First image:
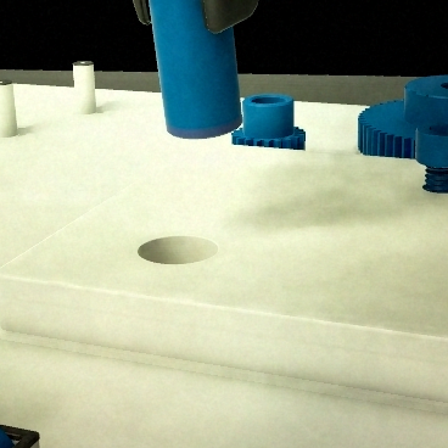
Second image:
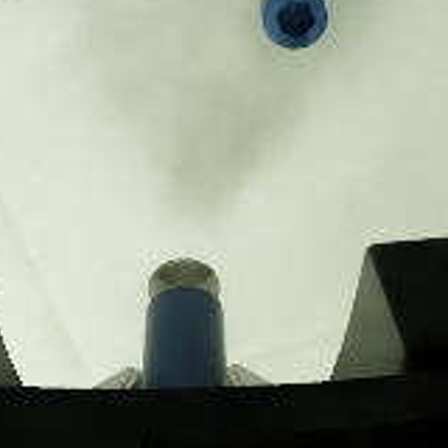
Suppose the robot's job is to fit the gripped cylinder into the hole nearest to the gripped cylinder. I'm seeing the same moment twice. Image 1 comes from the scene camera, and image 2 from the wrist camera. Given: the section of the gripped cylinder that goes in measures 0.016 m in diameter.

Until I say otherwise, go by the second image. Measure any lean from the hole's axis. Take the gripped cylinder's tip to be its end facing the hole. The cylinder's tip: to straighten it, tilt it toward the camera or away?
Away, by 7°.

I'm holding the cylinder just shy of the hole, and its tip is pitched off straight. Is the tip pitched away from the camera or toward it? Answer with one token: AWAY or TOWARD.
TOWARD

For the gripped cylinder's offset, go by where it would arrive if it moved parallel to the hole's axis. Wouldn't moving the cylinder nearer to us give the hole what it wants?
No

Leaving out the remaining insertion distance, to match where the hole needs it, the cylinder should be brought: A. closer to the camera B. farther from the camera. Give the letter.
B
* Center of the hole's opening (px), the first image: [178, 248]
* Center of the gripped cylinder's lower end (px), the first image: [204, 126]
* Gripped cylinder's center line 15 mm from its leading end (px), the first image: [196, 56]
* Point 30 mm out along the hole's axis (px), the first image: [172, 108]
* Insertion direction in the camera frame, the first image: [0.03, 0.94, 0.35]
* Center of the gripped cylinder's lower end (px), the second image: [184, 314]
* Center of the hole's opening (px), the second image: [184, 288]
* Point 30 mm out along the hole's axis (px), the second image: [184, 366]
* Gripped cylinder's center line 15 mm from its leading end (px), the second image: [184, 364]
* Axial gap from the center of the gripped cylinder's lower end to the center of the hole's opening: 24.3 mm
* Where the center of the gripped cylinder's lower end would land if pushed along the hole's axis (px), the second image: [184, 255]
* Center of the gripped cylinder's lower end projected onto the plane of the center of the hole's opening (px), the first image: [208, 236]

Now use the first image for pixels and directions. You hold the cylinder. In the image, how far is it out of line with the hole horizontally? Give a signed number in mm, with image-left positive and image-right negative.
-6.5 mm

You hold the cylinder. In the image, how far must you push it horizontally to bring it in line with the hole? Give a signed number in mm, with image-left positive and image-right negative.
+6.5 mm

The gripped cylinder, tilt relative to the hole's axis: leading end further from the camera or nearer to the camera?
Further
